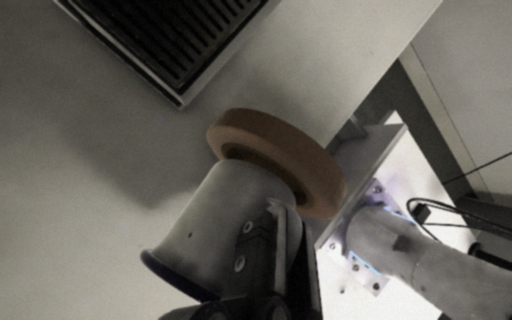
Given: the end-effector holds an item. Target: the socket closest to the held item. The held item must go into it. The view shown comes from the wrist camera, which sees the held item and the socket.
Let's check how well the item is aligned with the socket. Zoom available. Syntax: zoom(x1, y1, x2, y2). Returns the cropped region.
zoom(170, 50, 430, 310)
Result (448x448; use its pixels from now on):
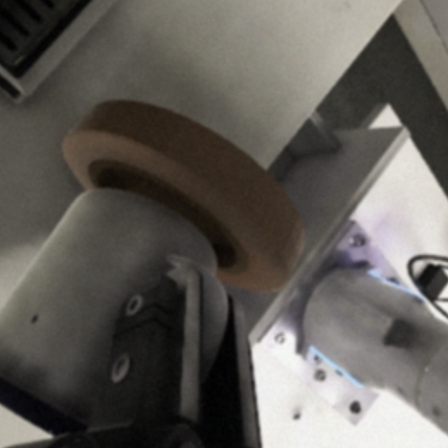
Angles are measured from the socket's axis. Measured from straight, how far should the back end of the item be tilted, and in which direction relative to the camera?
11°, away from the camera
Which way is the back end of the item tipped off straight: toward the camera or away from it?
The back end is tipped toward the camera.
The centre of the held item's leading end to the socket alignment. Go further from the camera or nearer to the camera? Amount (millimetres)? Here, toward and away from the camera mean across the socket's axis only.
Can't tell exactly from this view: somewhere between 18 mm nearer and 5 mm nearer. I'd look again from closer, or from another side.
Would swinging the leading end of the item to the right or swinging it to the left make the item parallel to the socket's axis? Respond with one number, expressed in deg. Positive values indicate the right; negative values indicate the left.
7
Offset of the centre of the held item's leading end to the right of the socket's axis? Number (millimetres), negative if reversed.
-4
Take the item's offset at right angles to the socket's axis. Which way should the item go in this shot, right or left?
It should go right.
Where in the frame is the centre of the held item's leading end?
(145, 234)
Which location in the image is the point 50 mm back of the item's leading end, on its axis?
(99, 327)
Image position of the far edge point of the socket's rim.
(150, 236)
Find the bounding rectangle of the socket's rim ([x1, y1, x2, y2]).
[97, 167, 237, 268]
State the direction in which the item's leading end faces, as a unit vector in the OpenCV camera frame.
[0.40, -0.75, 0.53]
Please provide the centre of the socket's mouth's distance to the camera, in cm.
15.5 cm
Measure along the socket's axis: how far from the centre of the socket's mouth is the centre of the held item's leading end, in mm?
9 mm
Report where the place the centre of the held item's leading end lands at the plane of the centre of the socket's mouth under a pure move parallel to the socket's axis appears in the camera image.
(153, 221)
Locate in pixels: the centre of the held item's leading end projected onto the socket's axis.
(152, 235)
